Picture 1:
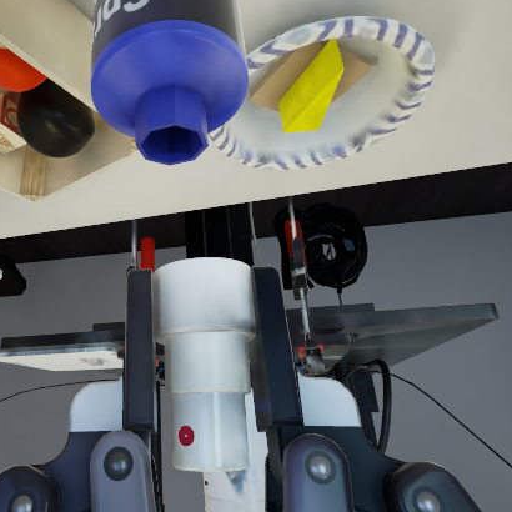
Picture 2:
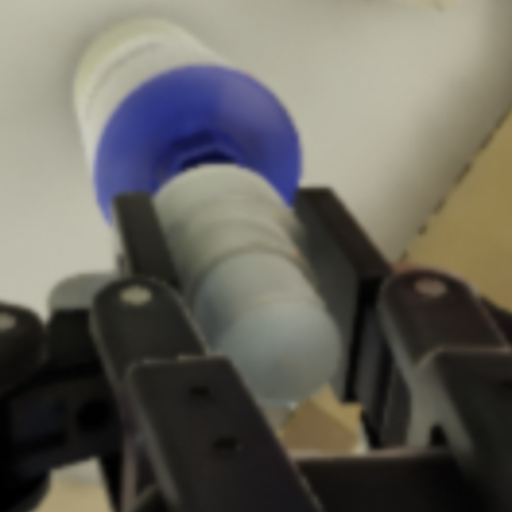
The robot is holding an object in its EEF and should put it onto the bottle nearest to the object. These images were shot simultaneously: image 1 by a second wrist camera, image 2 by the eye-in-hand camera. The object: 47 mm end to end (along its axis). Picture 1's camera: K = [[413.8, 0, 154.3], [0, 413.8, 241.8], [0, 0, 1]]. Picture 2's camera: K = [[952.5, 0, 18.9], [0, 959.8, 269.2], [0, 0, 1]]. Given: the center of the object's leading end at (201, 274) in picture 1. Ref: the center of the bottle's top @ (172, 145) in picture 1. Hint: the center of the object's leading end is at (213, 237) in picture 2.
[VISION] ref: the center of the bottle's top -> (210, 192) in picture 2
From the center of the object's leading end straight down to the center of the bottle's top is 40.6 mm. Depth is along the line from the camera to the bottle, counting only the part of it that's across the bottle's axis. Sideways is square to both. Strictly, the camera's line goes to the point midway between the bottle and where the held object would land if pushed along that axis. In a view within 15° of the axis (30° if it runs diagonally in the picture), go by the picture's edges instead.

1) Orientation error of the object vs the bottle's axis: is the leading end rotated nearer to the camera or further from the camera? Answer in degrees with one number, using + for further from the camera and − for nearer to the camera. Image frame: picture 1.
1
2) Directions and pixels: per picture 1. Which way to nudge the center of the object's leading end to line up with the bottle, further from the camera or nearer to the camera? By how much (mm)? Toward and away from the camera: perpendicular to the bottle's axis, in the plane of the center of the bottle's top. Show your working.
Picture 1: leading end at (201, 274), bottle at (172, 145)
Picture 2: leading end at (213, 237), bottle at (210, 192)
Let g be the gap along the axis, d the offset away from picture 1's camera, and s the offset to the right in picture 1
s ≈ 6.4 mm
In picture 1 it looks 35.0 mm out along the axis: 0.81 g + 0.58 d - 0.02 s = 35.0
In picture 2 it looks 7.2 mm out along the axis: 0.32 g - 0.83 d - 0.46 s = 7.2
Solving: g = 40.8 mm, d = 3.5 mm
Answer: 3.5 mm nearer
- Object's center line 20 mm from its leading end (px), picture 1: (206, 348)
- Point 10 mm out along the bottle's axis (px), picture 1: (173, 174)
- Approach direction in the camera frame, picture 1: [-0.02, -0.92, 0.38]
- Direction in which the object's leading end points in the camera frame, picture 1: [-0.01, -0.92, 0.40]
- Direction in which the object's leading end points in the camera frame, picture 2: [0.01, -0.36, 0.93]
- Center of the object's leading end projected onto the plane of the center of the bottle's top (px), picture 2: (181, 179)
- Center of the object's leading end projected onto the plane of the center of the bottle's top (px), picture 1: (193, 151)
